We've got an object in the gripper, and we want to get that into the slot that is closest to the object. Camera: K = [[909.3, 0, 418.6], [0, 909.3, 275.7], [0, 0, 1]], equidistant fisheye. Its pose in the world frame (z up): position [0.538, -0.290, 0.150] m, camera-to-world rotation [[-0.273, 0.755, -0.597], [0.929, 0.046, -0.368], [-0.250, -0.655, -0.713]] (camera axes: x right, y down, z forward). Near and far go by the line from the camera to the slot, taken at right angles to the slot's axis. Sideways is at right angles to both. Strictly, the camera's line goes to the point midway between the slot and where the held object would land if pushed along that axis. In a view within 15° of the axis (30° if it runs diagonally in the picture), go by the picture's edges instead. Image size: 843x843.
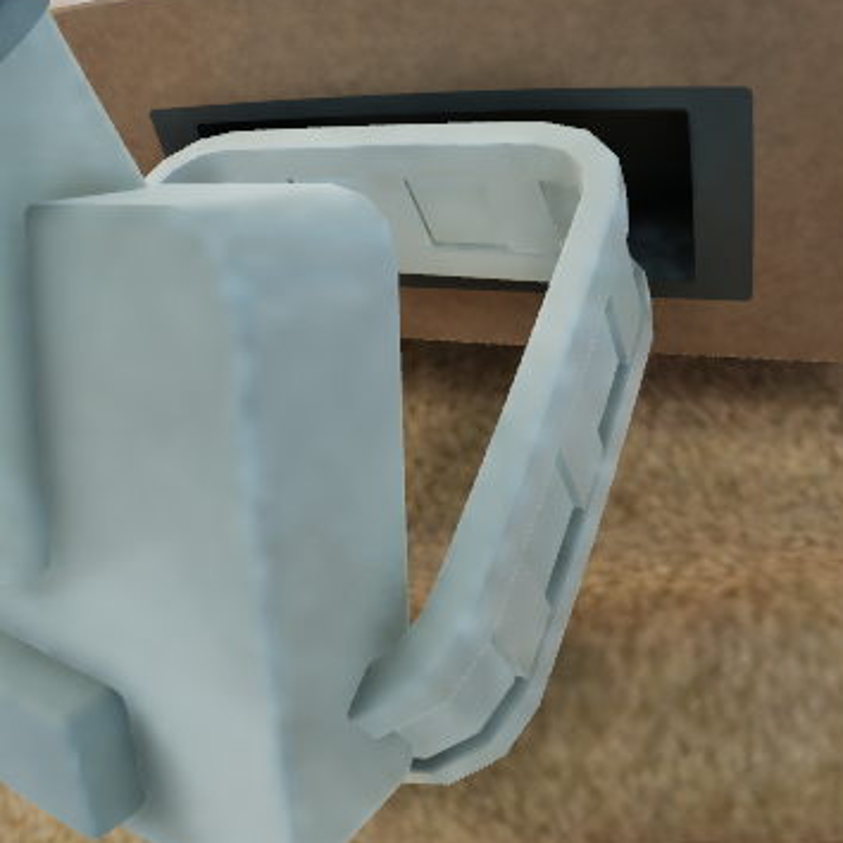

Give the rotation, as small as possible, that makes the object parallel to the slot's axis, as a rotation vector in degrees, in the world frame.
[-1, -11, 5]

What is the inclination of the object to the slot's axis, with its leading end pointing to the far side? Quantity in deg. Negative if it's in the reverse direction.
-12

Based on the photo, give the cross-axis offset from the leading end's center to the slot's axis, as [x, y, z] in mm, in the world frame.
[0.8, 2.1, -4.0]

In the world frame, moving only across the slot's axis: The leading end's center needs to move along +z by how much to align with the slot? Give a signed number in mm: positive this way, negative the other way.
-4.0

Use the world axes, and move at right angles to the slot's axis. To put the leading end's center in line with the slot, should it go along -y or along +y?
+y

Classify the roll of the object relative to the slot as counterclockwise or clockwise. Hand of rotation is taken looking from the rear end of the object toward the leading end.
Counterclockwise

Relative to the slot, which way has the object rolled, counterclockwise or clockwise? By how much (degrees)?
4 deg counterclockwise
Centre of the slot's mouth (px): (434, 197)
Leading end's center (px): (405, 193)
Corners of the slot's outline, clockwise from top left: (194, 123), (688, 108), (695, 282), (247, 265)
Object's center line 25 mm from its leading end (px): (335, 324)
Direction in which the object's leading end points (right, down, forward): [0.36, -0.74, 0.57]
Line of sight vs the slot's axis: 39 deg
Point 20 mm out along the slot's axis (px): (389, 277)
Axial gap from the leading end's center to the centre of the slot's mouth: 5.2 mm
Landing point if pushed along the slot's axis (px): (416, 174)
